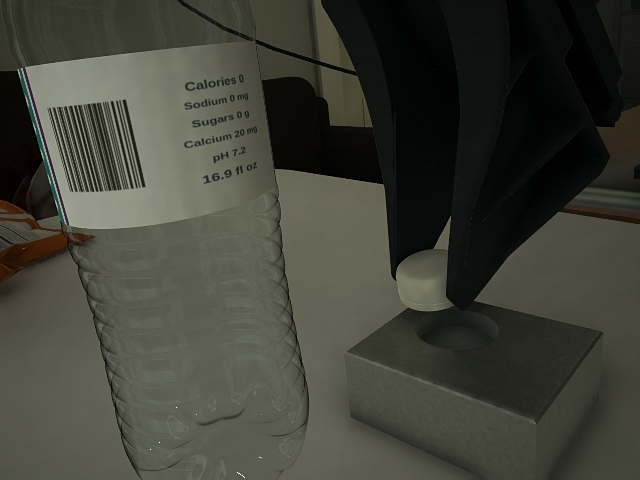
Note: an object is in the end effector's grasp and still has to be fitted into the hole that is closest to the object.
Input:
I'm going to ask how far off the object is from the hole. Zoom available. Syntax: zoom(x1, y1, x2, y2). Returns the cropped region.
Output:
zoom(330, 210, 550, 430)
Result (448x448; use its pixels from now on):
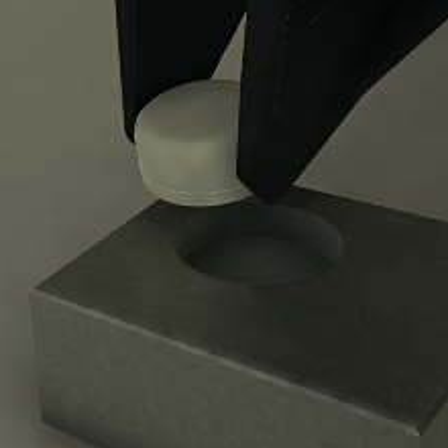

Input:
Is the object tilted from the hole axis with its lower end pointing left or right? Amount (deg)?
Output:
right, 7 degrees

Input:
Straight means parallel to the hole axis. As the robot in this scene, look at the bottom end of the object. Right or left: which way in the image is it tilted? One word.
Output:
right

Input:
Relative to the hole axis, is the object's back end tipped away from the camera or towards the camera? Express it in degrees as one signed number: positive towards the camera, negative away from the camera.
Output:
8

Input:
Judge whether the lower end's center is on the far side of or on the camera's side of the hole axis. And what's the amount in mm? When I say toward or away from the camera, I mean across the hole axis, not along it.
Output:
far side, 19 mm

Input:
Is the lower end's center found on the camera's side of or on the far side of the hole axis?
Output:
far side
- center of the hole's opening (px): [256, 240]
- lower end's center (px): [212, 164]
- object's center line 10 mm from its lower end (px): [203, 122]
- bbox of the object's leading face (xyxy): [141, 125, 284, 206]
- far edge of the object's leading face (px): [210, 126]
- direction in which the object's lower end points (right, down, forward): [0.25, 0.87, 0.43]
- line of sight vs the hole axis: 61 degrees
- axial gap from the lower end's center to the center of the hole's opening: 7 mm
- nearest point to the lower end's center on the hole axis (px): [255, 207]
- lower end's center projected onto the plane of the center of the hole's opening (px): [213, 195]
